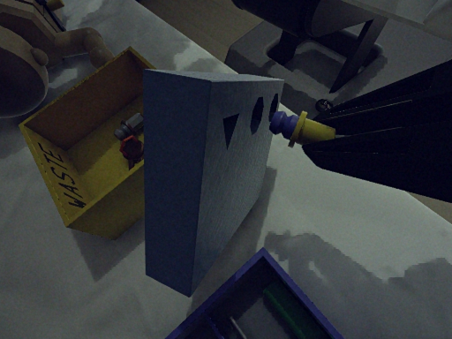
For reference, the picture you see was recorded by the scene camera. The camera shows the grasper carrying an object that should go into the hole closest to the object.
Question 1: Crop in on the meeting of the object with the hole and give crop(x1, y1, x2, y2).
crop(220, 50, 360, 190)
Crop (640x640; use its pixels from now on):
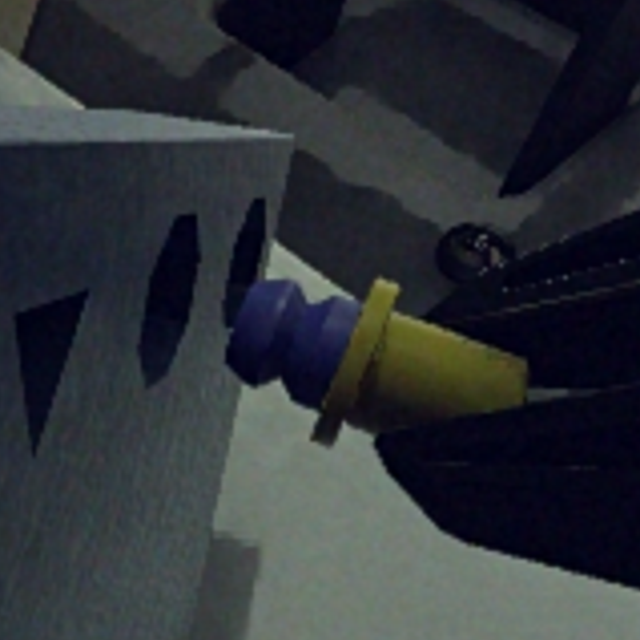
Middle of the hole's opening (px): [170, 301]
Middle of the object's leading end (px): [239, 322]
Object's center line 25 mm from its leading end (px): [440, 395]
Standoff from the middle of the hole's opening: 0.0072 m
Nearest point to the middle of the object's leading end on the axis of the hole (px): [229, 313]
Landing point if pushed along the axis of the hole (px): [183, 310]

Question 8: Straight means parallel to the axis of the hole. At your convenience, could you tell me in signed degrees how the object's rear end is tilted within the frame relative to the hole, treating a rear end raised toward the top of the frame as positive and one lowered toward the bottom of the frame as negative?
-8°

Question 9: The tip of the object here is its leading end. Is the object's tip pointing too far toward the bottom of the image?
No

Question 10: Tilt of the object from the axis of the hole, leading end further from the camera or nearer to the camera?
Nearer

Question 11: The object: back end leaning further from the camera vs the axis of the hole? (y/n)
Yes

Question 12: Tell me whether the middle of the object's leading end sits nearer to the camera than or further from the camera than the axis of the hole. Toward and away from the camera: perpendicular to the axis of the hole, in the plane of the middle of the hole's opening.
Further
